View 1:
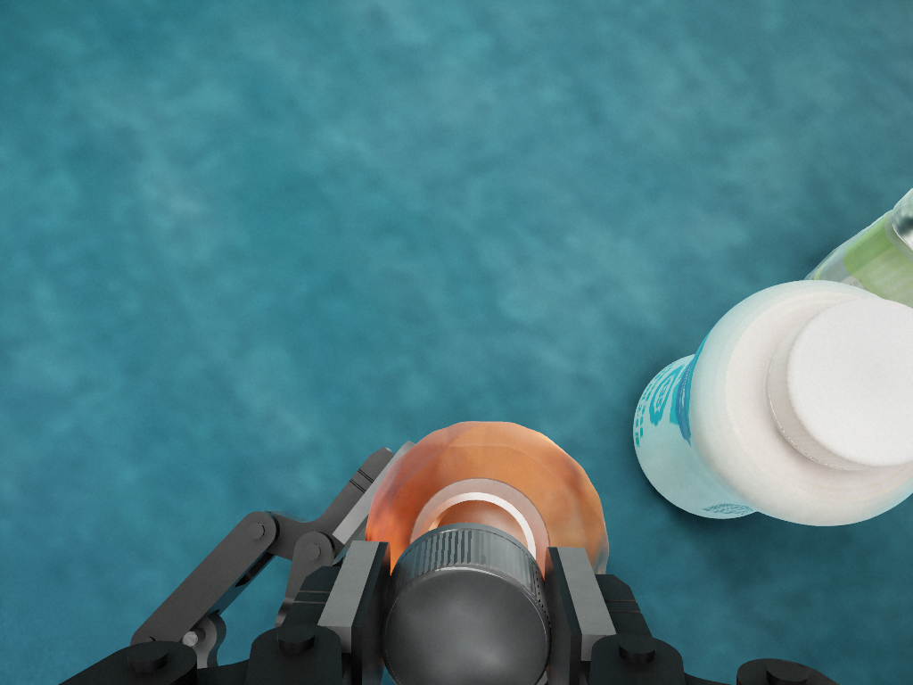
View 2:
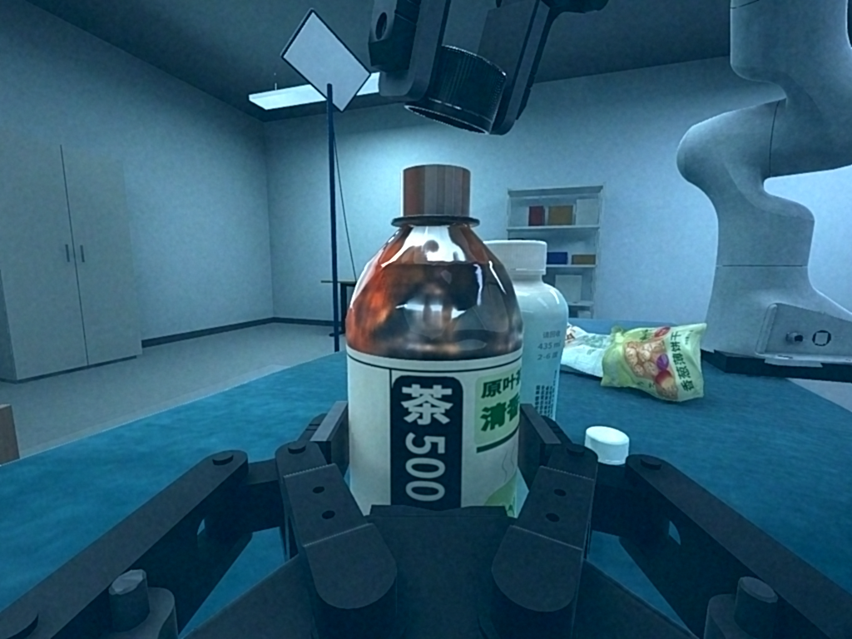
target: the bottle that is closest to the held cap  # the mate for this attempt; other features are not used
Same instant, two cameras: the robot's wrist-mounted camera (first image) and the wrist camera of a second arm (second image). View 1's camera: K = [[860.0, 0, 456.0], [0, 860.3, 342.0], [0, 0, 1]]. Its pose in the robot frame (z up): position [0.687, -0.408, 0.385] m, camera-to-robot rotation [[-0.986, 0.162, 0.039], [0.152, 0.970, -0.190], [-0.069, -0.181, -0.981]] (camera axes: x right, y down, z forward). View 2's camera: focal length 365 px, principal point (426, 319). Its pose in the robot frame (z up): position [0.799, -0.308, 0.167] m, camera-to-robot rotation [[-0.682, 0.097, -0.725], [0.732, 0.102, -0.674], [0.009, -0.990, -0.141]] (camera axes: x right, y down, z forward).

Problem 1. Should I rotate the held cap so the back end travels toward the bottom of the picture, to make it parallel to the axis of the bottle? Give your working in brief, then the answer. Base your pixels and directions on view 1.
Leading end at (466, 595)
10 mm back along its center line: (466, 623)
If it were straight, that would be at (463, 601)
The difference has a component of 22.2 px toward the bottom of the picture
At about 5.82 px/mm, that's 22.2 / 5.82 = 3.8 mm
Its back end leans asin(3.8 / 10) = 22° that way, so its leading end points toward the top of the picture
=> no

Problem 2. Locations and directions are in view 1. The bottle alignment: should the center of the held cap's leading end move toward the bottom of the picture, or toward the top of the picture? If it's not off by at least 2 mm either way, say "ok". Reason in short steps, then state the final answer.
Leading end at (466, 595), bottle at (475, 553)
Gap along the axis ≈ 15.6 mm
Pushed straight on, it lands at (471, 587)
Its miss has a component of 34.2 px toward the bottom of the picture
Scale that way ≈ 4.94 px/mm
Offset = 34.2 / 4.94 = 6.9 mm
=> up
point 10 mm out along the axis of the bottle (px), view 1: (473, 556)
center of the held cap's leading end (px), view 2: (447, 120)
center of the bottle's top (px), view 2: (435, 173)
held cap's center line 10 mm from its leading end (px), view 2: (456, 87)
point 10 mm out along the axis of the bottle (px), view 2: (436, 144)
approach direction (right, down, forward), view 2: [-0.01, 0.99, 0.14]
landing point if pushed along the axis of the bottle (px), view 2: (446, 169)
